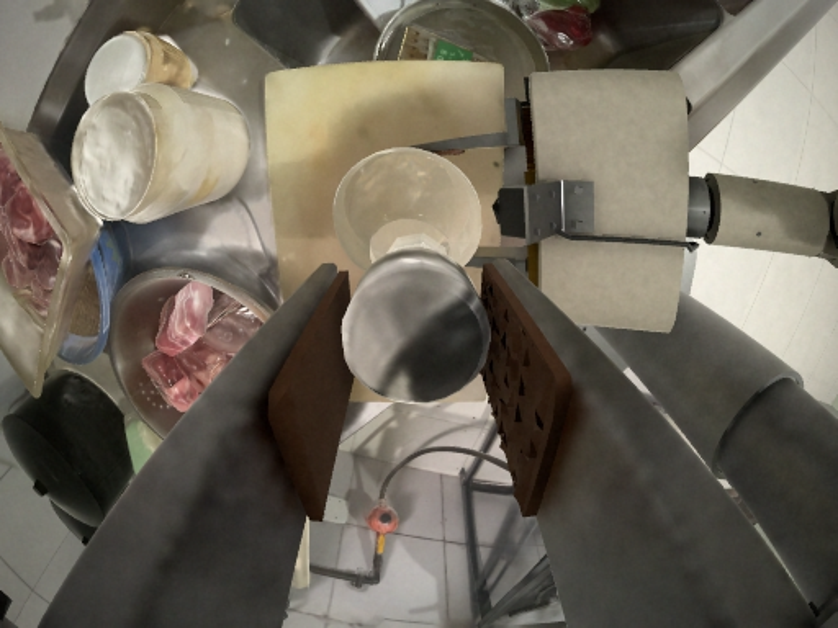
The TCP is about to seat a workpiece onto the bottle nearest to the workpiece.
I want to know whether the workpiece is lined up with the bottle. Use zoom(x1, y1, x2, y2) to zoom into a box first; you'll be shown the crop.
zoom(350, 180, 590, 420)
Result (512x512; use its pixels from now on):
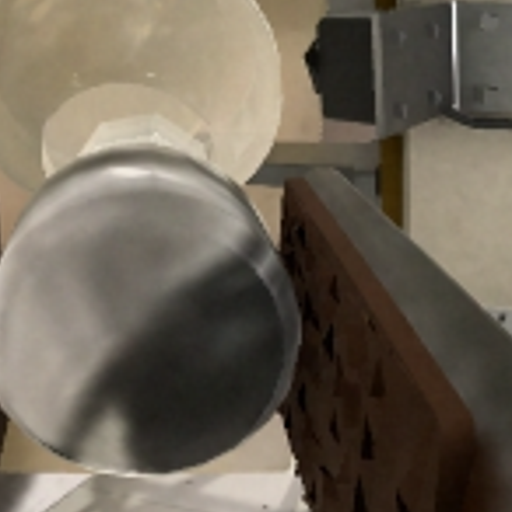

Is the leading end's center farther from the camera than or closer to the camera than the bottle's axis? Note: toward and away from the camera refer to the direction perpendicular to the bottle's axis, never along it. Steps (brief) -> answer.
Leading end at (139, 273), bottle at (139, 212)
Gap along the axis ≈ 32.7 mm
Pushed straight on, it lands at (142, 190)
Its miss has a component of 21.5 px closer to the camera
Scale that way ≈ 6.29 px/mm
Offset = 21.5 / 6.29 = 3.4 mm
So: Closer

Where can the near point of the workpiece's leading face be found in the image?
(144, 142)

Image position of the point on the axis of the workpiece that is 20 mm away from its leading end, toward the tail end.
(140, 358)

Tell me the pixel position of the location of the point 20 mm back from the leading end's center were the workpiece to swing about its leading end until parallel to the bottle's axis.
(137, 357)

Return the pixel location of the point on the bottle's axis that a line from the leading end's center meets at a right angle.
(136, 300)
